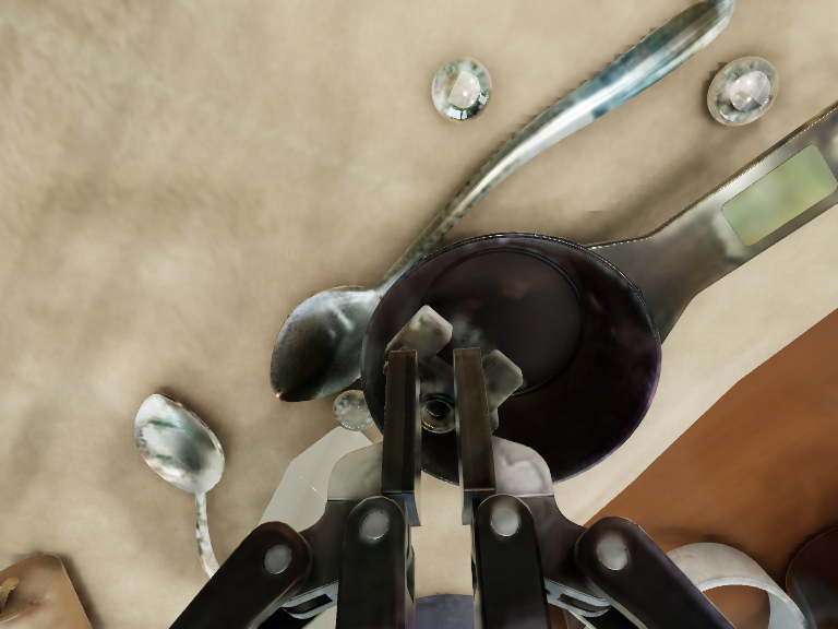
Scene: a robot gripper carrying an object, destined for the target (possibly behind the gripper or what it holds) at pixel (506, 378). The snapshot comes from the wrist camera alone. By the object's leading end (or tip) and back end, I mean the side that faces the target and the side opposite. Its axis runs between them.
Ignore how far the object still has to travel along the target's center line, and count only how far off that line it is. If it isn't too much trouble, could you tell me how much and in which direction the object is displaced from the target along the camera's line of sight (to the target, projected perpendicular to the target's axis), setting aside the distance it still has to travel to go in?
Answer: 6.3 mm toward the camera
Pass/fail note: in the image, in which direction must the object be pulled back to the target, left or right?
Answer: Right
